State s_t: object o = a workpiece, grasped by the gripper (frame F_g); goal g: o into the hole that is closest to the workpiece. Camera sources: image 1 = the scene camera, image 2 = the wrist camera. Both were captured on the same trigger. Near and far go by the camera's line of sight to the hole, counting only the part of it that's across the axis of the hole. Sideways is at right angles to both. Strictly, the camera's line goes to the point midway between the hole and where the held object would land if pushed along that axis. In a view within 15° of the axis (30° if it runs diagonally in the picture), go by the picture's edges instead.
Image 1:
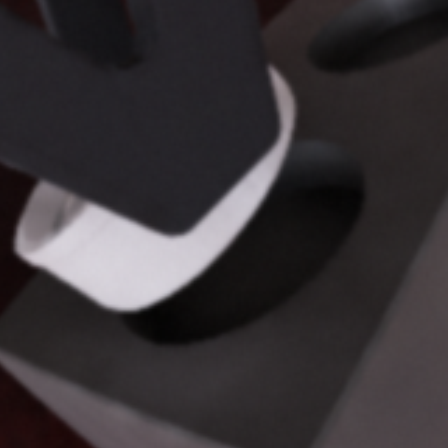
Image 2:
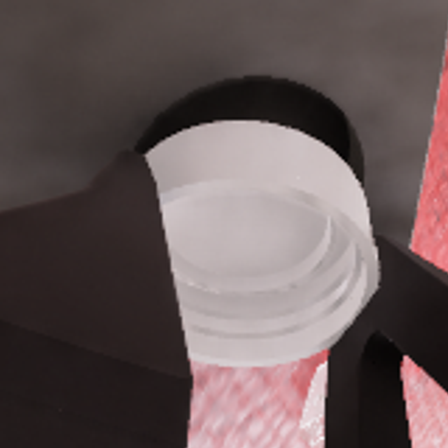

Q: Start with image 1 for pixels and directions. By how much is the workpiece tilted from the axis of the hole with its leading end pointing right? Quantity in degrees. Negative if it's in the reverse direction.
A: 15

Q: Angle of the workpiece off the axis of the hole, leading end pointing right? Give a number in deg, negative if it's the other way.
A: 15

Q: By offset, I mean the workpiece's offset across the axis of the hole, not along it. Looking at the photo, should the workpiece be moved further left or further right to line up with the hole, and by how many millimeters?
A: Further right, 1.1 mm

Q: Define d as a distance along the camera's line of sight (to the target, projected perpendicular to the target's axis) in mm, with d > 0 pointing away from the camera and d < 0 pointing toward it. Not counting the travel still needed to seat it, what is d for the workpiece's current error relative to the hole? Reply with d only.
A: 1.2
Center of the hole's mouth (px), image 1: [233, 231]
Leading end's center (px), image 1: [196, 195]
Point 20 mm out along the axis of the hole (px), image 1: [142, 99]
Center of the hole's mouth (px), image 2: [247, 186]
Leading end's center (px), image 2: [243, 211]
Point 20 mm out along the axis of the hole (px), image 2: [274, 266]
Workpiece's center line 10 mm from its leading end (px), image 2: [241, 262]
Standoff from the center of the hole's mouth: 6.2 mm
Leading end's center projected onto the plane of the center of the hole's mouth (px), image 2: [236, 188]
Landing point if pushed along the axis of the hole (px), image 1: [223, 232]

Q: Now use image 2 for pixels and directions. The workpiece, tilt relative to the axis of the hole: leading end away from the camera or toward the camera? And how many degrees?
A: Toward, 7 deg

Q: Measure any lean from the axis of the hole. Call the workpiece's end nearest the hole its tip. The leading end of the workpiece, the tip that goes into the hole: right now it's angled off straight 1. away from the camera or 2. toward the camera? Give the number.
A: 2
